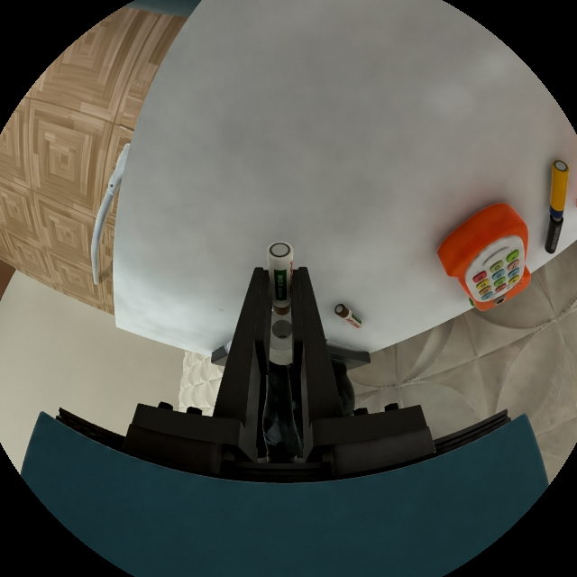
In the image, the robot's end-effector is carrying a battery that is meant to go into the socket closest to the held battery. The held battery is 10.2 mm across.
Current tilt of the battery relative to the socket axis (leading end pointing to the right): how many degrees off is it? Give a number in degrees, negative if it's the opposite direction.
0.3
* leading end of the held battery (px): (281, 308)
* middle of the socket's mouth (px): (282, 329)
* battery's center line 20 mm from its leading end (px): (281, 287)
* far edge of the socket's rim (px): (282, 319)
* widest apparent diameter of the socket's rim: 21 px
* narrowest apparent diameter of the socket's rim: 19 px
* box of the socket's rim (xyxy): [271, 319, 292, 338]
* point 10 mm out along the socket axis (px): (282, 322)
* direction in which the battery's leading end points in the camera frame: [-0.01, 0.58, 0.81]
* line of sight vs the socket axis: 24.1°
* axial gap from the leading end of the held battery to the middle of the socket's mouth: 26 mm
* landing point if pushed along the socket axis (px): (282, 328)
